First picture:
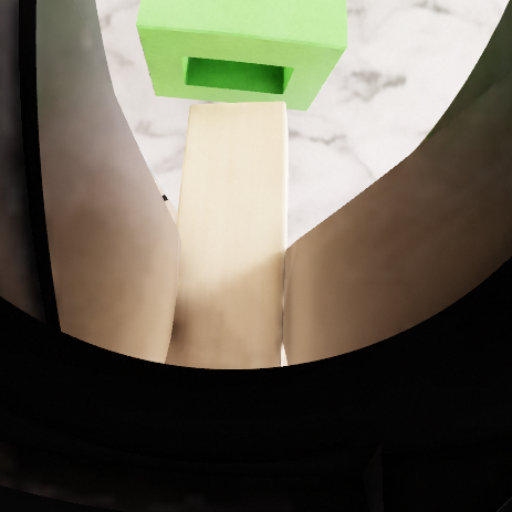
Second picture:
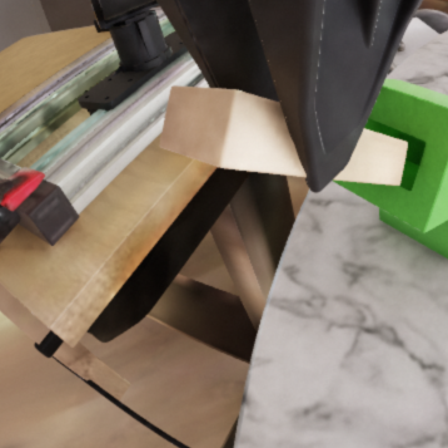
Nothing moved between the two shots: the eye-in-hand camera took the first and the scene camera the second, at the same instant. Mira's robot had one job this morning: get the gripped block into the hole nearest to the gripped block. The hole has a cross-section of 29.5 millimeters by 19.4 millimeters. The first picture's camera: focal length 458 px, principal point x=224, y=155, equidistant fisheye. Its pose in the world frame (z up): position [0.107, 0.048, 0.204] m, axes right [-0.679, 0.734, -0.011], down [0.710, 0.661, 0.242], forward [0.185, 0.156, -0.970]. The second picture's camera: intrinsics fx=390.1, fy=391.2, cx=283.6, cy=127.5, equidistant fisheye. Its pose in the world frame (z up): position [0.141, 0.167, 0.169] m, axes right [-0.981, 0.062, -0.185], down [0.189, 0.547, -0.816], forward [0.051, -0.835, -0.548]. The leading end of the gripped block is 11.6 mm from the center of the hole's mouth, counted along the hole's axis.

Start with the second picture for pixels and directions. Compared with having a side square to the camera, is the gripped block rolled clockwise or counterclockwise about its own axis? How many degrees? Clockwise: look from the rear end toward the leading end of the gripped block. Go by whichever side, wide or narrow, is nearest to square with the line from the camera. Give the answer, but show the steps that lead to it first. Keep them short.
Across its leading end, its midline runs from x=369, y=179 to x=377, y=137
Square to the camera, that would run from x=369, y=179 to x=377, y=137
So it's rolled about 0°
=> 0°

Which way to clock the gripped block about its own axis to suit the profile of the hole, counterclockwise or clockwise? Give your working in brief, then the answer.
Across its leading end, its midline runs from x=369, y=179 to x=377, y=137
Matched to the hole, that would run from x=365, y=177 to x=381, y=138
So it's rolled about 13° counterclockwise
=> Clockwise

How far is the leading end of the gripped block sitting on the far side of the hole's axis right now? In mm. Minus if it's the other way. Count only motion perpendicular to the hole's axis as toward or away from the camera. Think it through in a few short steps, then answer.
The second picture: leading end at x=373, y=158, hole at x=386, y=152
The first picture: leading end at x=240, y=116, hole at x=236, y=76
Let g be the gap along the axis, d the offset away from the second picture's camera, and s the offset downward in the second picture
s ≈ 1.1 mm
In the second picture it looks 4.8 mm out along the axis: 0.55 g + 0.83 d - 0.01 s = 4.8
In the first picture it looks 10.6 mm out along the axis: 0.91 g + 0.19 d + 0.36 s = 10.6
Solving: g = 11.6 mm, d = -1.9 mm
=> -1.9

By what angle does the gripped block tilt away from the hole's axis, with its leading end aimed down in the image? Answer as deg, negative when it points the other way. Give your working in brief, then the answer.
Leading end at x=373, y=158
50 mm back along its center line: x=274, y=138
If it were straight, that would be at x=261, y=177
The difference has a component of 35.8 px up in the image
At about 3.94 px/mm, that's 35.8 / 3.94 = 9.1 mm
Its rear end leans asin(9.1 / 50) = 10° that way, so its leading end points down in the image
=> +10

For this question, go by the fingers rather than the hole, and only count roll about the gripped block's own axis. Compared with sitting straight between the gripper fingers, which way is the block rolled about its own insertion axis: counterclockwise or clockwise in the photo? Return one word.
counterclockwise

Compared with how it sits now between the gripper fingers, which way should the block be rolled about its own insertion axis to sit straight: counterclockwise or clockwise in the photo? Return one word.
clockwise

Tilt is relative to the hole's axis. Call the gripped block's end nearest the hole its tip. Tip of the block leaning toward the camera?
No
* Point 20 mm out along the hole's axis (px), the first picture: x=229, y=145
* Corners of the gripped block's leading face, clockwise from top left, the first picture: x=189, y=103, x=285, y=100, x=288, y=129, x=200, y=131
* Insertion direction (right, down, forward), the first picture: [0.09, -0.97, 0.24]
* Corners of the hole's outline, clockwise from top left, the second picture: x=362, y=115, x=426, y=142, x=411, y=192, x=351, y=161
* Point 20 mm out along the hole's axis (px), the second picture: x=354, y=158
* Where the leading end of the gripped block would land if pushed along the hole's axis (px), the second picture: x=391, y=154
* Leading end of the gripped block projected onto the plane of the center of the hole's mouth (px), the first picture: x=243, y=77
